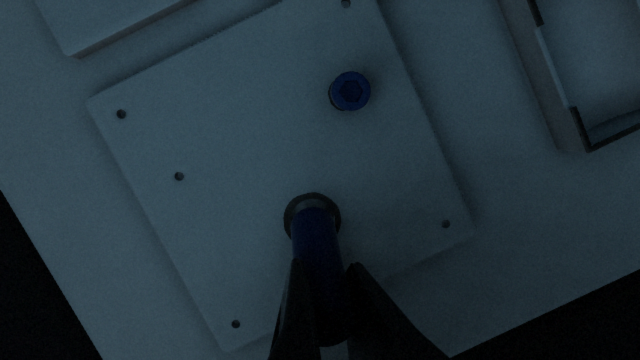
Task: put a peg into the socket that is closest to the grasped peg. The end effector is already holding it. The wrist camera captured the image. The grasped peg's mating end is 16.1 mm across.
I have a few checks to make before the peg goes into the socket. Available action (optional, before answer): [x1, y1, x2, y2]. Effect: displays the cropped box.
[230, 170, 420, 360]
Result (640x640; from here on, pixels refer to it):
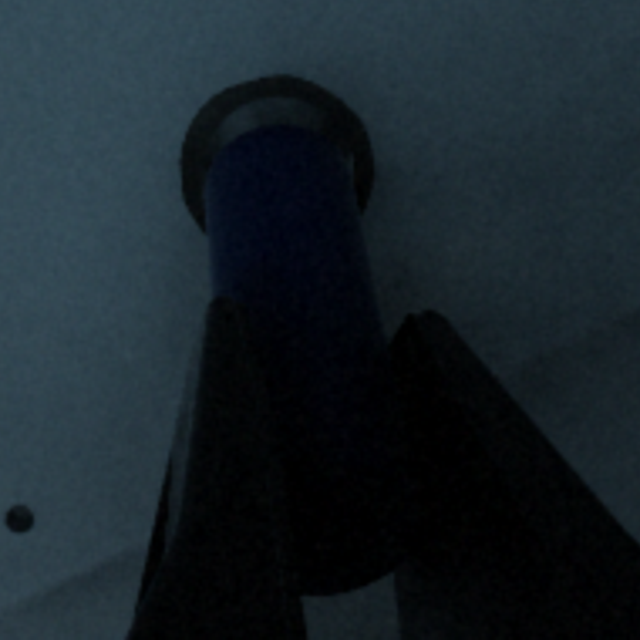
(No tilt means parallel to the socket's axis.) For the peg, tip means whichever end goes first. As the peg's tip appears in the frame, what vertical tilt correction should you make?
Tip tilted down
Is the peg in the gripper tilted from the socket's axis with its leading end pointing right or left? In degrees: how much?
4 degrees left
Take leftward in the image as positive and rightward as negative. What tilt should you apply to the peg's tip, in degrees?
-4°
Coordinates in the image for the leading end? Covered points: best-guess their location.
[277, 184]
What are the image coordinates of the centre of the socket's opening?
[278, 171]
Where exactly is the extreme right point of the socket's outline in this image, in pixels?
[354, 171]
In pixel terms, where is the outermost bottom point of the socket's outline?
[278, 245]
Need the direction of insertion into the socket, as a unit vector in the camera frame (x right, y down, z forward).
[-0.04, -0.14, 0.99]
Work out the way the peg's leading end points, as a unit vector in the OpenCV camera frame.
[-0.10, -0.48, 0.87]
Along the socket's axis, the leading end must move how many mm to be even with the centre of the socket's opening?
Unclear from nearly end-on: probably 1 to 19 mm. A look from the side would help.
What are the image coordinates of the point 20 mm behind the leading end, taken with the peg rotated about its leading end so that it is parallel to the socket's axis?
[281, 233]
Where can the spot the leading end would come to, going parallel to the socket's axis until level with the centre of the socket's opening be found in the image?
[276, 172]
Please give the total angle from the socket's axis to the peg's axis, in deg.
21
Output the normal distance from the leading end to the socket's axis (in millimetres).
0
